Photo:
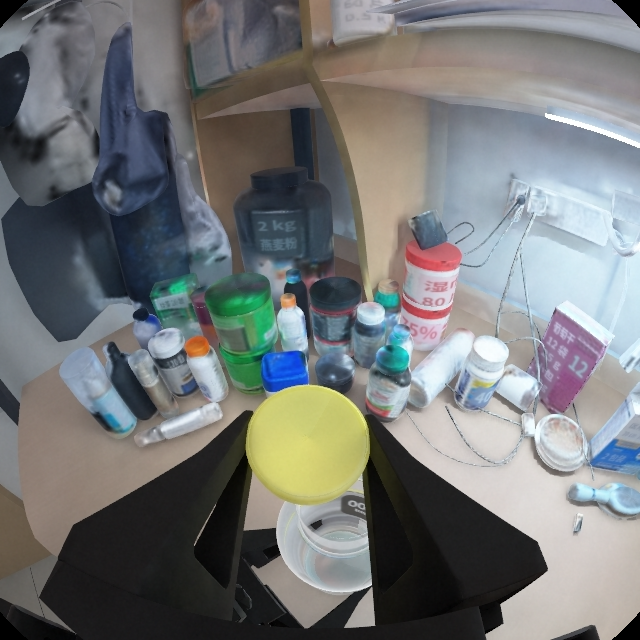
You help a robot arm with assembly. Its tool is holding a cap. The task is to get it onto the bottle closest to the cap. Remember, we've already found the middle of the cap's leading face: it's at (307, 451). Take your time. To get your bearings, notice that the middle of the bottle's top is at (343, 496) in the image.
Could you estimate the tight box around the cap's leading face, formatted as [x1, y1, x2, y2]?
[252, 402, 362, 505]
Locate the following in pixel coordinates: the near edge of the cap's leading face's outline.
(312, 505)
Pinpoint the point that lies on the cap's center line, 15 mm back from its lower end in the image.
(307, 440)
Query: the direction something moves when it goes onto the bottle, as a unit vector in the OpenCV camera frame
[0.06, 0.80, 0.60]
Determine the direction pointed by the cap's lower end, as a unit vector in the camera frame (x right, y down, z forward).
[-0.04, 0.64, 0.77]
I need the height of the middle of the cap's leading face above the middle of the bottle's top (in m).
0.0111 m
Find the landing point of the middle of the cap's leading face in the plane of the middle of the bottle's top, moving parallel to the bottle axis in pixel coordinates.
(310, 464)
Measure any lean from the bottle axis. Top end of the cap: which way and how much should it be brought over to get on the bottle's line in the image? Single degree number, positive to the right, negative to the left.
-5°
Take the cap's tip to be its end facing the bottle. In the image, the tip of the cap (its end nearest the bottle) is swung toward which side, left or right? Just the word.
left
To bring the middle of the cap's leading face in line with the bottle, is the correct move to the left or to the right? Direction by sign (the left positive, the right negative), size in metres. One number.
-0.0113
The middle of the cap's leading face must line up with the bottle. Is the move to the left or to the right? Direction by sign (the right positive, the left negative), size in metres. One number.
0.0113
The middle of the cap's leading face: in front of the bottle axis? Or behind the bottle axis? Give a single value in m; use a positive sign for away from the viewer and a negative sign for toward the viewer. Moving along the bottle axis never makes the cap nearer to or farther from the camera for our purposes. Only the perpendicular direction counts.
0.0160
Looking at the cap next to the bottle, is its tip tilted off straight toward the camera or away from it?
Its tip is tilted off away from the camera.
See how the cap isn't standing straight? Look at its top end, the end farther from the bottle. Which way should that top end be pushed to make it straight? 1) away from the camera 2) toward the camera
1
